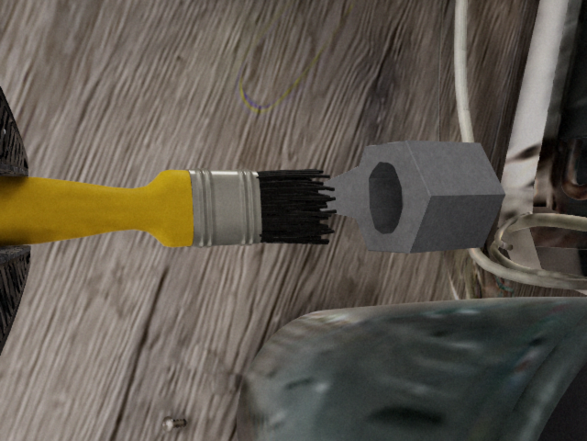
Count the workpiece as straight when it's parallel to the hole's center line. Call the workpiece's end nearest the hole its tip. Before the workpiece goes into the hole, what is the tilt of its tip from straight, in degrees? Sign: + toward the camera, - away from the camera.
-2°
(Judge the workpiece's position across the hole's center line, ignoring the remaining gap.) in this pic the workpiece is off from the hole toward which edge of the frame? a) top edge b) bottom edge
b
